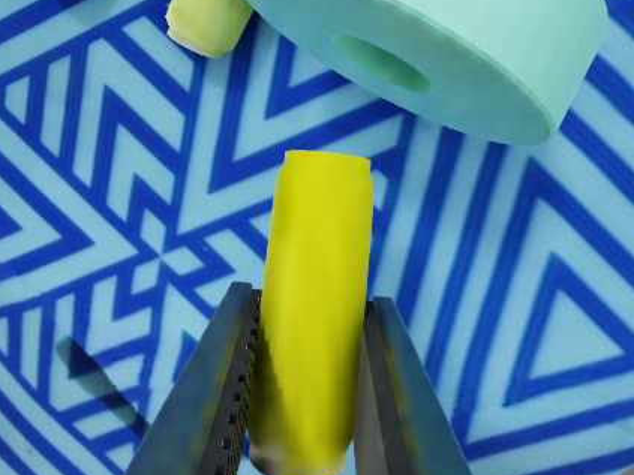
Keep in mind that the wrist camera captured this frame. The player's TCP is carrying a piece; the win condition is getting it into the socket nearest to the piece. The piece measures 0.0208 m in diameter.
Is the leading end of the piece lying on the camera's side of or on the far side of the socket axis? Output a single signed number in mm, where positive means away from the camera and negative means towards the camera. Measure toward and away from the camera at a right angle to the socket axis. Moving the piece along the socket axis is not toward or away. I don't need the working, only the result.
-1.9
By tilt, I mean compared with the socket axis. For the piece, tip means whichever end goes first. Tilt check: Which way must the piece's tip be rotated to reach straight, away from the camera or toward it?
The tip must be rotated 5° toward the camera.
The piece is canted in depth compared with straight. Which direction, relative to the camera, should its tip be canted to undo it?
Toward the camera
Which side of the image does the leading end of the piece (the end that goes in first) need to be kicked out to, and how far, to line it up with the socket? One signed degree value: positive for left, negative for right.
-23°
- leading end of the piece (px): (328,156)
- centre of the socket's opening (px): (381,64)
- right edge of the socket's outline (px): (431,92)
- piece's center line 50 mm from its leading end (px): (301,414)
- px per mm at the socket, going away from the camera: 1.0
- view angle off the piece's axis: 84 degrees
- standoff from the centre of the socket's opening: 23.5 mm
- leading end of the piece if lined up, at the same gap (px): (329,158)
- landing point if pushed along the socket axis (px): (380,62)
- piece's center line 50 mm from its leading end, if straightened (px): (208,372)
